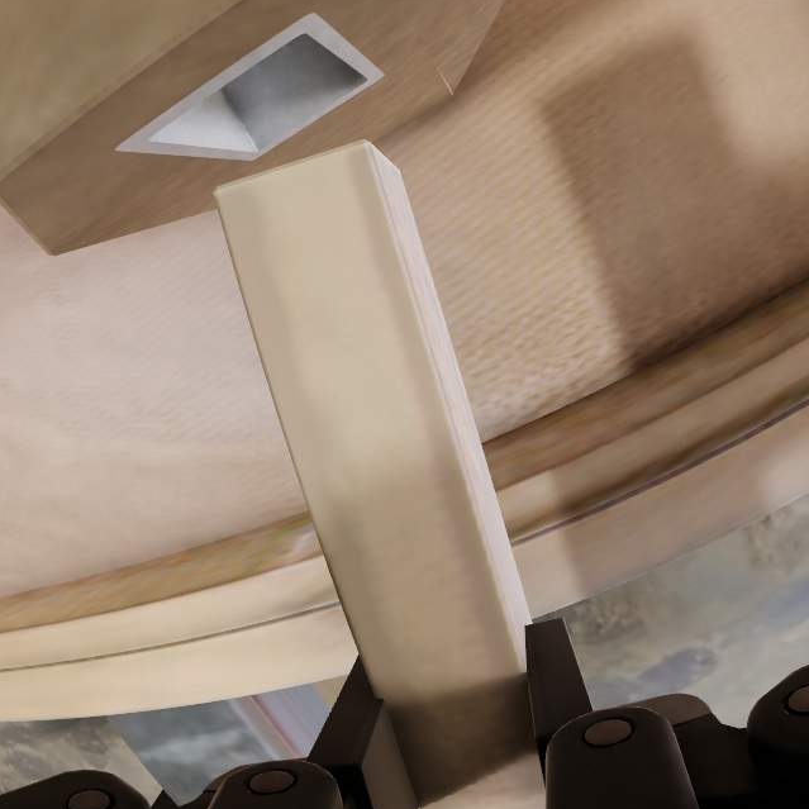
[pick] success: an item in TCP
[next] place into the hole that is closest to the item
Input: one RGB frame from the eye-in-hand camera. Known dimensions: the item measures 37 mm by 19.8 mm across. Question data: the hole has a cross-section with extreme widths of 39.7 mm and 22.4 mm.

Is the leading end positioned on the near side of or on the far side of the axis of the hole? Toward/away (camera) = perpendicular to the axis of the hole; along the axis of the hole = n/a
far side

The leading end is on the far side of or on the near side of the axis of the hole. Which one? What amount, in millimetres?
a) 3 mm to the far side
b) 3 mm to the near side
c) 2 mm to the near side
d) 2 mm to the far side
a

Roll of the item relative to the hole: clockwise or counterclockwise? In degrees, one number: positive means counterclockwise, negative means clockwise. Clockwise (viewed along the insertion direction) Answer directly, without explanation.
-4

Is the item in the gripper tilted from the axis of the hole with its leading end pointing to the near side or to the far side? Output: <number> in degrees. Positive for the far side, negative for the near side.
1

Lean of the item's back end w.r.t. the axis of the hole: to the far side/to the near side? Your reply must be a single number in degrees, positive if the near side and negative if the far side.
1

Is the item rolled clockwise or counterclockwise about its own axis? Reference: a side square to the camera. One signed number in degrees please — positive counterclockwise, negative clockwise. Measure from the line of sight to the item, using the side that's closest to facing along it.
10

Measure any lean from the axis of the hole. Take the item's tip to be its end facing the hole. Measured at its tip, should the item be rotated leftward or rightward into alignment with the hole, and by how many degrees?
Leftward, 14°

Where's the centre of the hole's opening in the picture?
(275, 104)

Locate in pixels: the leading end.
(319, 176)

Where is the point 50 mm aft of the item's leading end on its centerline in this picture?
(419, 510)

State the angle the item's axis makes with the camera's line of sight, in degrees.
82°

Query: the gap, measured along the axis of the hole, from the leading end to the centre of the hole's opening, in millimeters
11 mm

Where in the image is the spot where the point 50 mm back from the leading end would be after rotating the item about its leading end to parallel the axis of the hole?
(498, 474)

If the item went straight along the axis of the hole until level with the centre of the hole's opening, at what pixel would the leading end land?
(279, 108)
